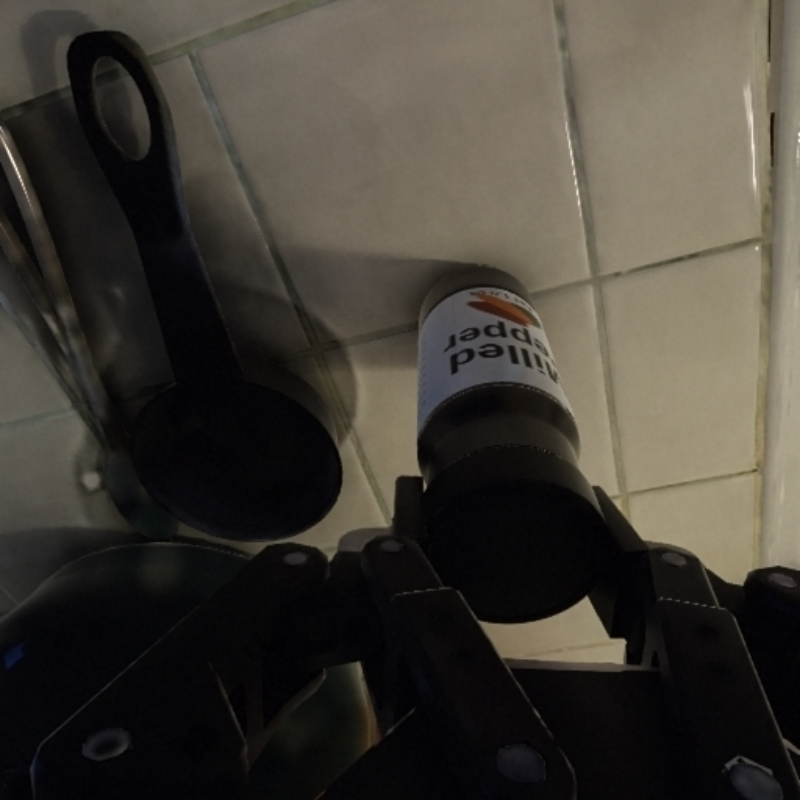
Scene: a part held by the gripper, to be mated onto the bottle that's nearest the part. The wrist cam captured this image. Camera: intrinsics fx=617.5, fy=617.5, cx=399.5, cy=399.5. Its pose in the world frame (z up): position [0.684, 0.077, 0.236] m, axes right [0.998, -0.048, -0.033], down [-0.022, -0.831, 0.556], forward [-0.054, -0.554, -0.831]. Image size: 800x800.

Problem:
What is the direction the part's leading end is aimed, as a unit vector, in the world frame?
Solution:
[-0.01, -0.07, -1.00]

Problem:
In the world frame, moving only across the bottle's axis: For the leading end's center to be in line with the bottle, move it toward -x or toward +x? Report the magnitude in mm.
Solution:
0.2 mm +x

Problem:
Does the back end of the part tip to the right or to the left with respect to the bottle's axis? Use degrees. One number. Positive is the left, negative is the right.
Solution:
-1.3

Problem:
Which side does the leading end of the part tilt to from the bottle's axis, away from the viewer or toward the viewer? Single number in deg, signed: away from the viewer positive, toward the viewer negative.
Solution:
4.0

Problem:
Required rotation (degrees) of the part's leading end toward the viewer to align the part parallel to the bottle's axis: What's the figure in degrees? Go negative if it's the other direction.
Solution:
4.0

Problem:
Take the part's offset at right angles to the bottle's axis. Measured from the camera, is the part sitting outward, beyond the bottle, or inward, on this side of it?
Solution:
Outward
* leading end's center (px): [505, 519]
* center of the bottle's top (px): [506, 507]
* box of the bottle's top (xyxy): [426, 444, 587, 562]
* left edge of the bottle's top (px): [427, 517]
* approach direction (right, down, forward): [0.03, -0.56, 0.83]
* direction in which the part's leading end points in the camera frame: [0.03, -0.49, 0.87]
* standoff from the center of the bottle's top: 1.7 mm
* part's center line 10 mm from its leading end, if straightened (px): [510, 550]
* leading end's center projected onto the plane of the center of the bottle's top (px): [505, 514]
